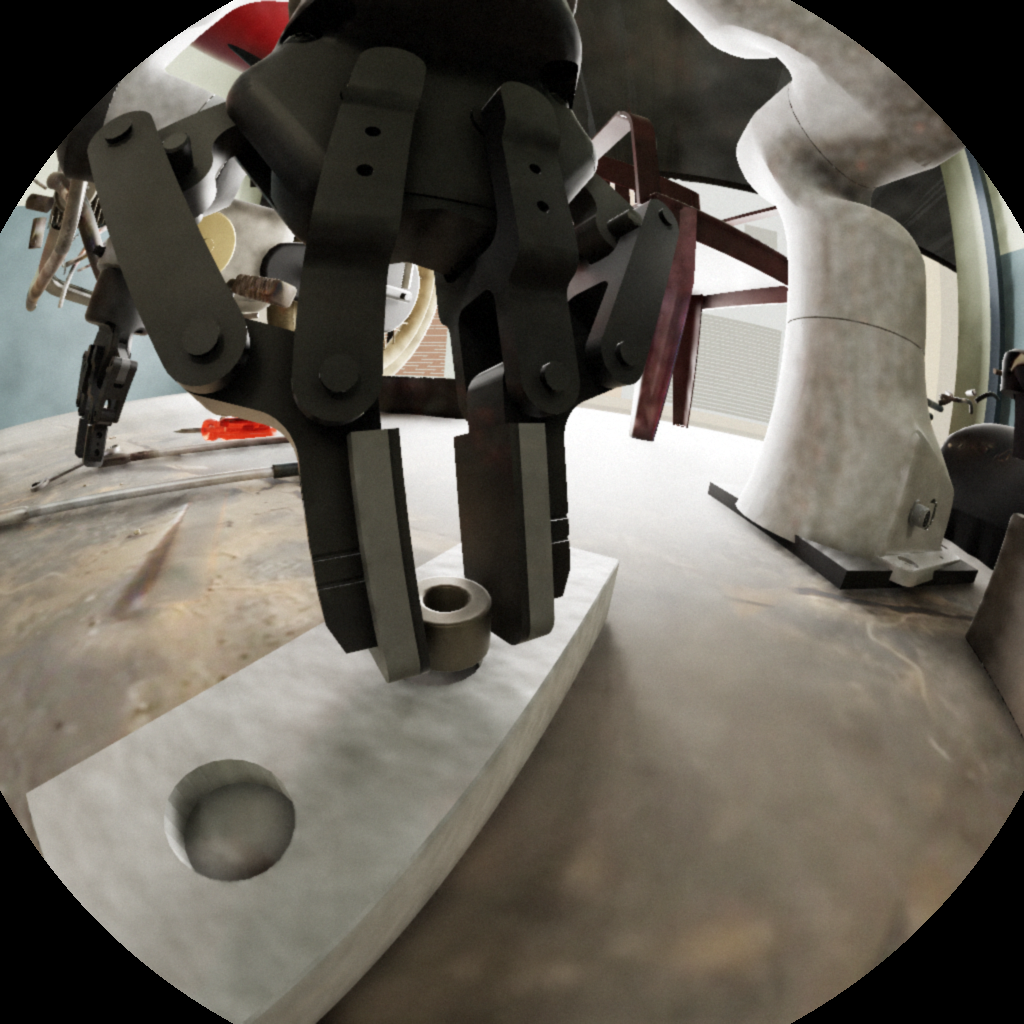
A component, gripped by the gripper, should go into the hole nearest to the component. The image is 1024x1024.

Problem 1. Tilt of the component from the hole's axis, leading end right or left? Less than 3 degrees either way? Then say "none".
none

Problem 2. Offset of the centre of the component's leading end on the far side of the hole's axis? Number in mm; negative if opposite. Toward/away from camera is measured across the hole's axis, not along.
-1.3

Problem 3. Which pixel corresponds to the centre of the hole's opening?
x=432, y=650

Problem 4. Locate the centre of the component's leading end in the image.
x=446, y=643

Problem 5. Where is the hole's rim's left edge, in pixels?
x=381, y=649

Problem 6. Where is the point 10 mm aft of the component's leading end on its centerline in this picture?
x=445, y=601

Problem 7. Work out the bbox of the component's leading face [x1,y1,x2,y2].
[402, 618, 489, 673]

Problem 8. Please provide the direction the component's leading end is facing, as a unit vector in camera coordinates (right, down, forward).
[-0.07, 0.93, 0.35]

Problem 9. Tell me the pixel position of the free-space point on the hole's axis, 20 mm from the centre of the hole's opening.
x=432, y=561

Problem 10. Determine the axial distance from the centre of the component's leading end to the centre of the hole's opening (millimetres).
2.9

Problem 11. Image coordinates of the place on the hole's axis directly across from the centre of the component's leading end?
x=432, y=639

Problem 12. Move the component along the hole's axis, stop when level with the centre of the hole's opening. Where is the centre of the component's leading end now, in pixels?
x=446, y=654

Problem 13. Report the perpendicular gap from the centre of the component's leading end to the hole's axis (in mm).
3.0

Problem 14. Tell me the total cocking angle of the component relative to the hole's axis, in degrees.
2
